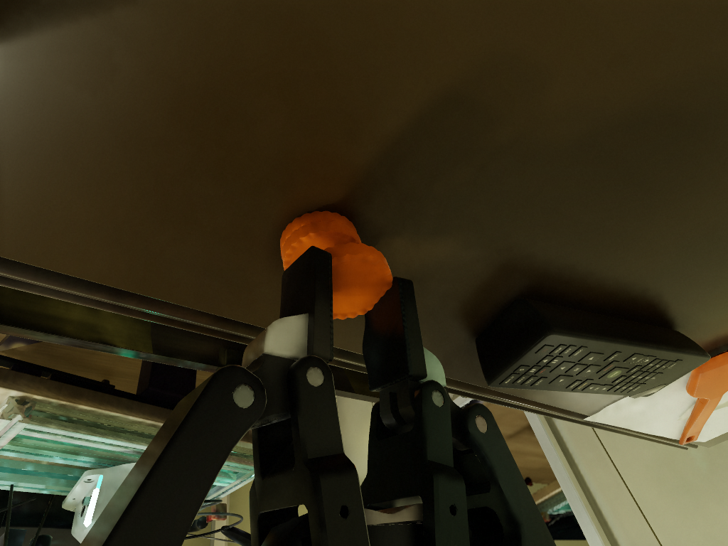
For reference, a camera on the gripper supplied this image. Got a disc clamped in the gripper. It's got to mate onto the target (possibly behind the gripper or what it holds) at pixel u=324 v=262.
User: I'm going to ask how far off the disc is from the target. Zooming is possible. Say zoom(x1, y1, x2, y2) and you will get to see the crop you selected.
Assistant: zoom(260, 80, 480, 300)
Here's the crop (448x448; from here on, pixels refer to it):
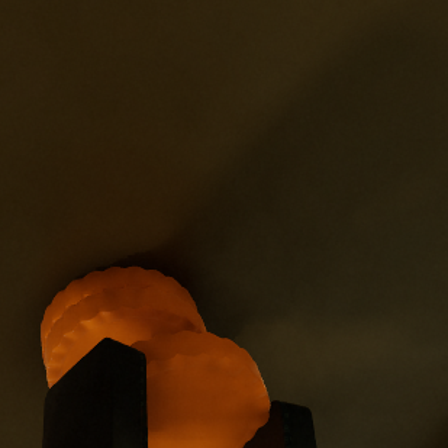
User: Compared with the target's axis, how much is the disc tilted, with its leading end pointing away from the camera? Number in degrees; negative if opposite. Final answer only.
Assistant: 2
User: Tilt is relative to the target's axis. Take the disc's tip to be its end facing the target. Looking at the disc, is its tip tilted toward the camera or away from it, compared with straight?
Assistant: away
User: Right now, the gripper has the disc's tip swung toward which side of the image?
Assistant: Left
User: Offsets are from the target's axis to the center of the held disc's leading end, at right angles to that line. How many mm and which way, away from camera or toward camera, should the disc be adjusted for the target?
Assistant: 5.9 mm away from the camera.
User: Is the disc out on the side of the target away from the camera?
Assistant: No
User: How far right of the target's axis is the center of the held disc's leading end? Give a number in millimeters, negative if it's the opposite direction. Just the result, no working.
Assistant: 6.3
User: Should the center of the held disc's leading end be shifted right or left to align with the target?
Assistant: left
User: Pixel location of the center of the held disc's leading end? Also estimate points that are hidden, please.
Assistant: (172, 400)
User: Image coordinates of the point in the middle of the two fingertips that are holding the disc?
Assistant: (180, 397)
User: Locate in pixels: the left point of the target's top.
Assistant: (48, 389)
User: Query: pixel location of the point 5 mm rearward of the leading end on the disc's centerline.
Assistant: (178, 420)
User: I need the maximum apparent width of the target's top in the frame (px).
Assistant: 168
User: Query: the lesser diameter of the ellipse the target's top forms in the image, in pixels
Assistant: 118
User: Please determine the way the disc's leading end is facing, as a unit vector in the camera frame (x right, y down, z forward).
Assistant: [-0.22, -0.68, 0.70]
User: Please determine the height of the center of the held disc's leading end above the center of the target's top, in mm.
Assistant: 14.7
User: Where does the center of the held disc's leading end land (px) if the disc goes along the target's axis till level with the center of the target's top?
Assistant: (159, 343)
